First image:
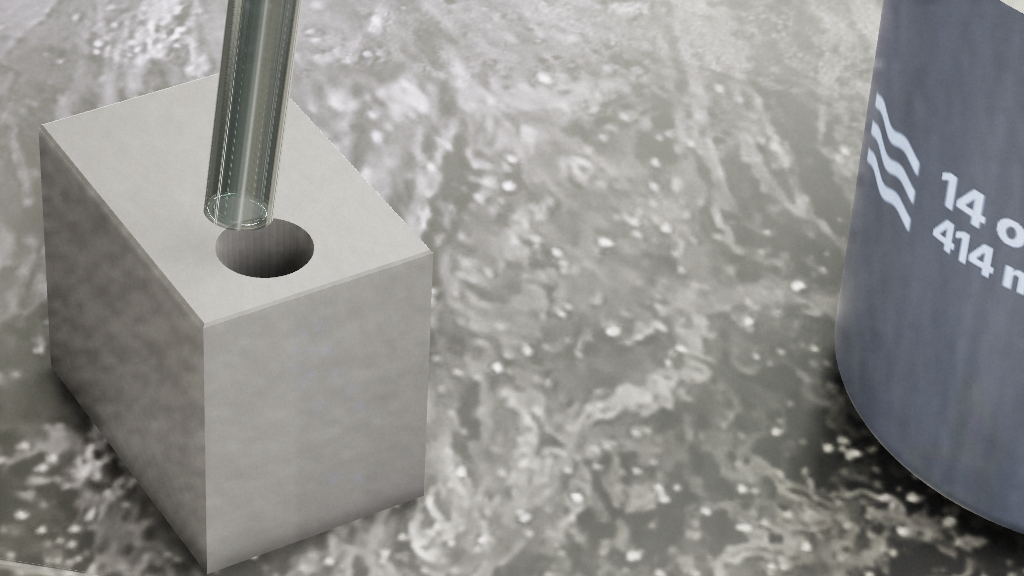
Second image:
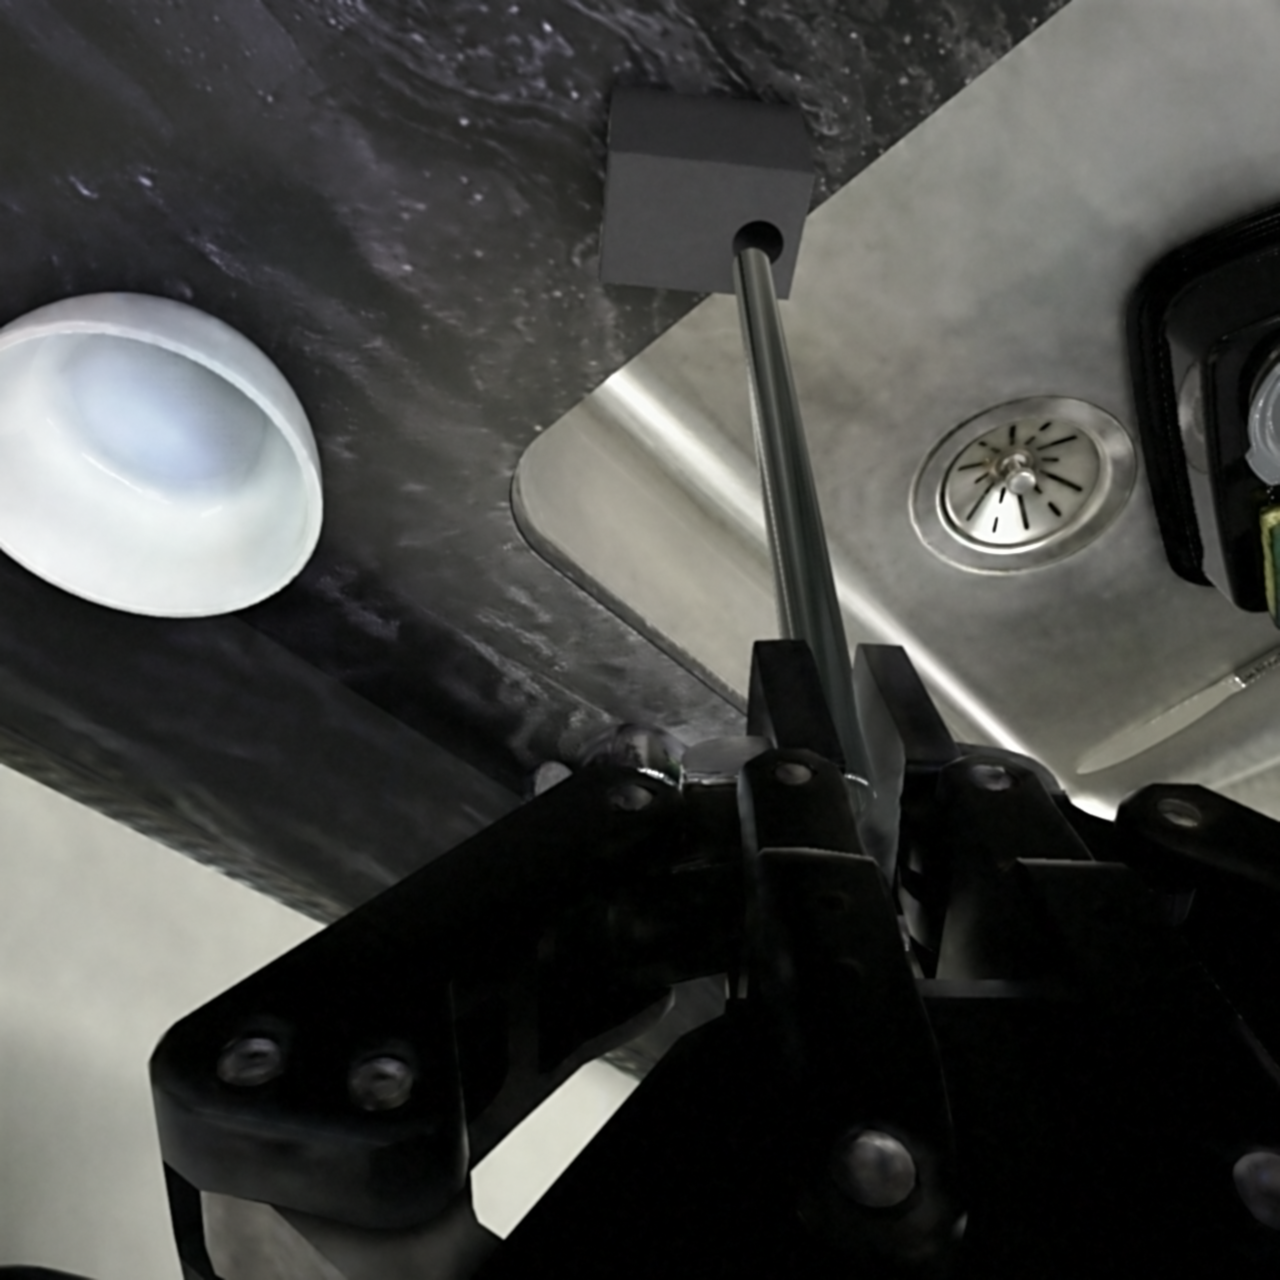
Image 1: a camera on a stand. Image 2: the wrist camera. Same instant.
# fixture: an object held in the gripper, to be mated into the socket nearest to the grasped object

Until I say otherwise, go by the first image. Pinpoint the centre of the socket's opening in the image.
(264, 247)
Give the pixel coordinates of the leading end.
(238, 212)
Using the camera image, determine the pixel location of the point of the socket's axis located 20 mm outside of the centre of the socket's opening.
(264, 135)
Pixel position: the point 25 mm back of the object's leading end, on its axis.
(257, 60)
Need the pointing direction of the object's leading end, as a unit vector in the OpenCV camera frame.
[-0.15, 0.83, 0.53]
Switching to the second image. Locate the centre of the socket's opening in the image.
(757, 245)
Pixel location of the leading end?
(751, 266)
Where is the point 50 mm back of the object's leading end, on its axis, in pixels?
(762, 336)
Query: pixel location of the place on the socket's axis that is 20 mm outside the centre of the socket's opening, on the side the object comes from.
(762, 280)
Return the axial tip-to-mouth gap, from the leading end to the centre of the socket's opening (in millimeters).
6.4 mm
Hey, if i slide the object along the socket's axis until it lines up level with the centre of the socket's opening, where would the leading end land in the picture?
(749, 255)
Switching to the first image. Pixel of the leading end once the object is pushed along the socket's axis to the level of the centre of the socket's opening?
(238, 247)
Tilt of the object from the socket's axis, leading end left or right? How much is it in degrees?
Left, 6°
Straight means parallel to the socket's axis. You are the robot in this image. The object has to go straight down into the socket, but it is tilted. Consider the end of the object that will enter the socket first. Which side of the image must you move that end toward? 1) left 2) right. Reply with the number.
2
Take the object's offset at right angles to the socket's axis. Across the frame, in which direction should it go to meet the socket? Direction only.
right
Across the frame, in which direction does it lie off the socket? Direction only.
left
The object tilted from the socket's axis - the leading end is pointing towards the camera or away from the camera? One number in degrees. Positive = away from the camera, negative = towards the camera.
-5
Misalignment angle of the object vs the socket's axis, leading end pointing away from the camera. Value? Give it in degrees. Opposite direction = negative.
-5
